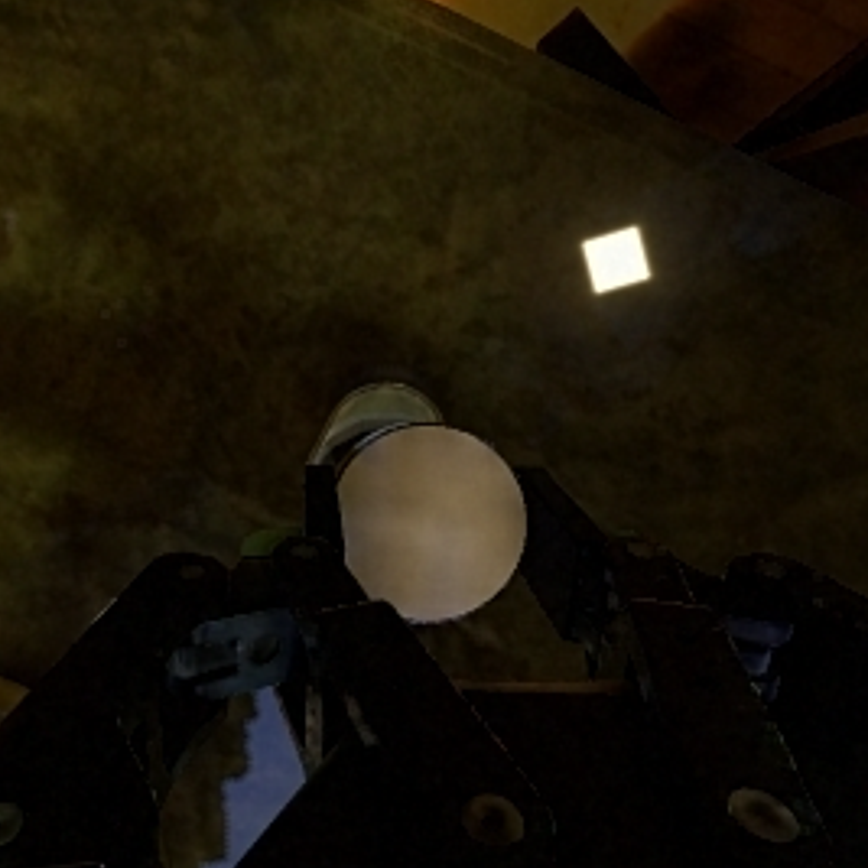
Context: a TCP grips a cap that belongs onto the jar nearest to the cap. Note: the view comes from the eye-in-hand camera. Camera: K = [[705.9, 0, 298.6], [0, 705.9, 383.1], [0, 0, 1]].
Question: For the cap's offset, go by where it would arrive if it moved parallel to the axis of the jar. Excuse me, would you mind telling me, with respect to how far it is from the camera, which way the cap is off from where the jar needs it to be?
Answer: Too far from the camera
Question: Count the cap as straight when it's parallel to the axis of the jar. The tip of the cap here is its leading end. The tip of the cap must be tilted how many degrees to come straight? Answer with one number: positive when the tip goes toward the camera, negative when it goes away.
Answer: +11°
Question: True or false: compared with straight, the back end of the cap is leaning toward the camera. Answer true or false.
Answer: true
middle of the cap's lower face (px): (418, 516)
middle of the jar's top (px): (381, 502)
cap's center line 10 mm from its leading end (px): (426, 520)
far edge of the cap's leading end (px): (427, 615)
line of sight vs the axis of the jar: 16 deg
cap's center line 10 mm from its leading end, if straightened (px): (420, 529)
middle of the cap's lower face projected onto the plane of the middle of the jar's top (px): (417, 507)
